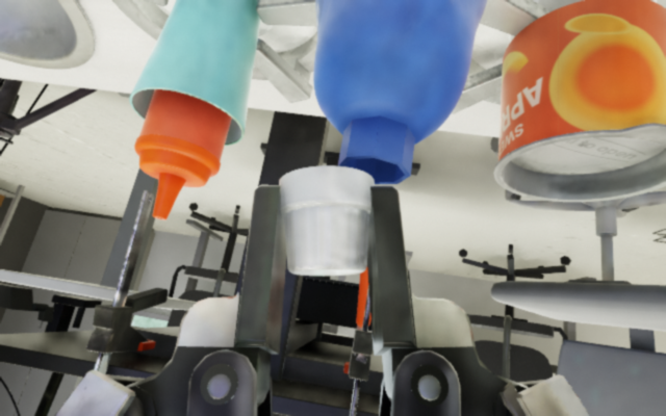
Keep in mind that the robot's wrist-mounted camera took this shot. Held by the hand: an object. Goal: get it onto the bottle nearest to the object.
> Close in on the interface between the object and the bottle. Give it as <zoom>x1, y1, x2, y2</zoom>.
<zoom>180, 40, 480, 340</zoom>
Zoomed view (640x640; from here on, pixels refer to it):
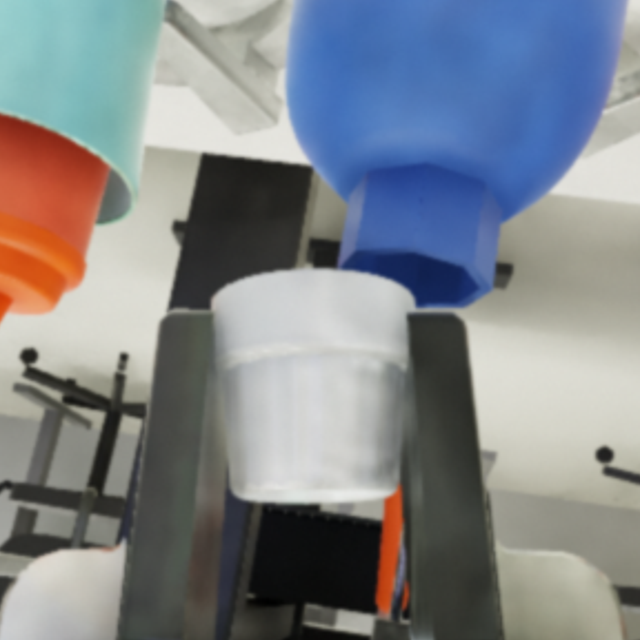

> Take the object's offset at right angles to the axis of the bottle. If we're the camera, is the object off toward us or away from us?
toward us

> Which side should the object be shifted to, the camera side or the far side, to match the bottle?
The far side, 2.1 mm.

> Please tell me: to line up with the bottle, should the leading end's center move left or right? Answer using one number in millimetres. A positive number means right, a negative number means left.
11.9

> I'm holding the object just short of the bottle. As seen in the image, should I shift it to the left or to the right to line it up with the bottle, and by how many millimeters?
To the right, 11.9 mm

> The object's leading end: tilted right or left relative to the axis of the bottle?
left

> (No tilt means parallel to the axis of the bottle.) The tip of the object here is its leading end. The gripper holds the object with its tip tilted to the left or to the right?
The tip is tilted to the left.

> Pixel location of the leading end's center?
(313, 303)

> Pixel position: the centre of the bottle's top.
(413, 281)

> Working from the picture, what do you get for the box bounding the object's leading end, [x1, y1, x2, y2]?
[211, 265, 414, 332]

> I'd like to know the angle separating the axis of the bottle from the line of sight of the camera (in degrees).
67

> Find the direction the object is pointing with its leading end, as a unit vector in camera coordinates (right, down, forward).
[-0.01, -0.96, 0.26]

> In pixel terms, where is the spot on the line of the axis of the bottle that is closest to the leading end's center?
(407, 323)

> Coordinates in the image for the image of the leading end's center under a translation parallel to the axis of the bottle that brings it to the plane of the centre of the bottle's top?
(320, 260)

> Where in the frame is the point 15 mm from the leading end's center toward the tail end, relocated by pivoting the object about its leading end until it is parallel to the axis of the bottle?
(291, 421)
